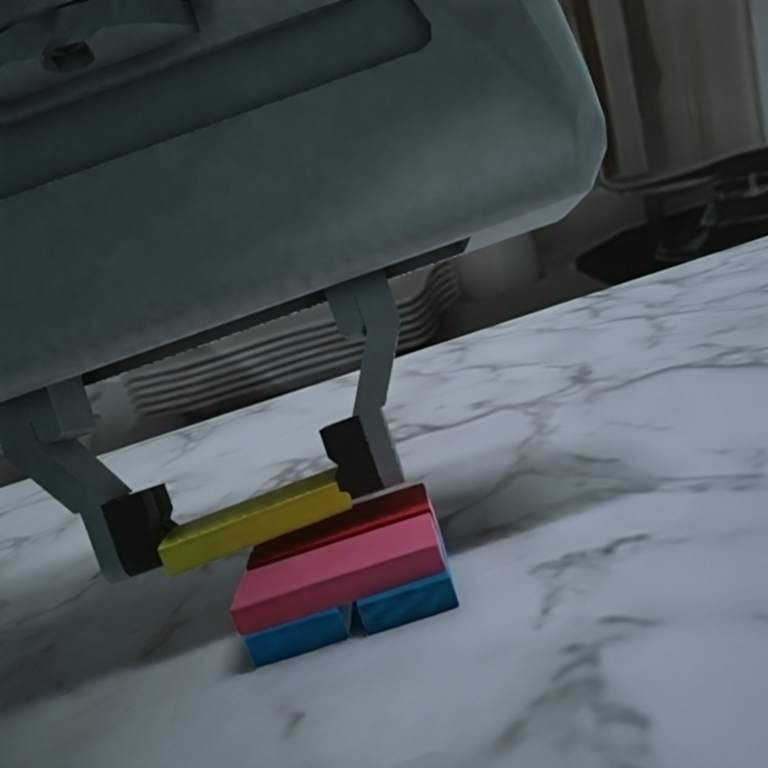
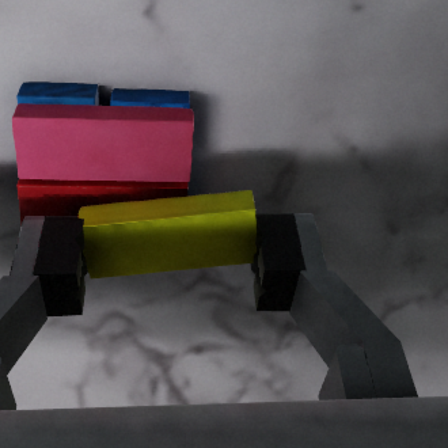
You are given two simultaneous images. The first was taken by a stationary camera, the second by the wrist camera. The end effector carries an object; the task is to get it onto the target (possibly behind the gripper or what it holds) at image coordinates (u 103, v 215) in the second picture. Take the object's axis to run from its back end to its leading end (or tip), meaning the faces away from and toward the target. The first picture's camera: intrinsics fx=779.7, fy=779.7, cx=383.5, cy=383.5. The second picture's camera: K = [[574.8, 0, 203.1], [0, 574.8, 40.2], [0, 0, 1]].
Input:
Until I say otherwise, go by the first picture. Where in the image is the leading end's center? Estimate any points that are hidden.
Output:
x=263, y=532

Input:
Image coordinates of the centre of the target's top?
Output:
x=338, y=521

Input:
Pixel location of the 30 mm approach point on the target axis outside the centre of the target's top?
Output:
x=295, y=400

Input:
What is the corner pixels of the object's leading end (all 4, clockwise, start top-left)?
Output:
x=179, y=555, x=347, y=491, x=354, y=507, x=167, y=578

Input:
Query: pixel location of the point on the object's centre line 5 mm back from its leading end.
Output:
x=256, y=512

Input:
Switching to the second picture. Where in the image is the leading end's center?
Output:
x=170, y=224

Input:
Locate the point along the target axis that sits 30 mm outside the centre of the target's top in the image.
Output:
x=87, y=318

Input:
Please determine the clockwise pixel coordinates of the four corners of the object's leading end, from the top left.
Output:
x=78, y=205, x=252, y=188, x=255, y=241, x=92, y=257

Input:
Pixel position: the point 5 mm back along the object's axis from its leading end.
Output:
x=170, y=239

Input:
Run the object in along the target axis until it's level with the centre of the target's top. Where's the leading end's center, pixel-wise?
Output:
x=170, y=214

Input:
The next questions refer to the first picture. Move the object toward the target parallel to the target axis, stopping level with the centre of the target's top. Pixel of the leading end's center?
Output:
x=268, y=545

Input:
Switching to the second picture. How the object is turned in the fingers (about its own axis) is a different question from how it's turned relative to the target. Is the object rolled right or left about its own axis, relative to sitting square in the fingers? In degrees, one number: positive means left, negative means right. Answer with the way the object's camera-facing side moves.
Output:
+7

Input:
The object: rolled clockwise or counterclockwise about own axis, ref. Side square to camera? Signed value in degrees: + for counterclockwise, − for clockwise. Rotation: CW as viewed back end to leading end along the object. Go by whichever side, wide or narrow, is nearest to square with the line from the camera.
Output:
+6

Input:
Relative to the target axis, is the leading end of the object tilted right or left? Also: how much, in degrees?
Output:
Left, 1 deg

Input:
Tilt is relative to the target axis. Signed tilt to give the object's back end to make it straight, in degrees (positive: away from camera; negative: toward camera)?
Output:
-4°

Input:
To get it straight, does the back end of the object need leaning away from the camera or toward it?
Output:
Toward the camera

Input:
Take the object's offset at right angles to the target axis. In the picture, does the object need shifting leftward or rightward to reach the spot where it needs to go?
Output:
It needs shifting leftward.

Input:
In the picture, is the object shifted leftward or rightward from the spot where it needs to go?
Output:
It's shifted rightward.

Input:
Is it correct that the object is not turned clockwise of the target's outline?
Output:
Yes

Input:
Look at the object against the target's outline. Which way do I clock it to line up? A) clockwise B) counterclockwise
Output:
A
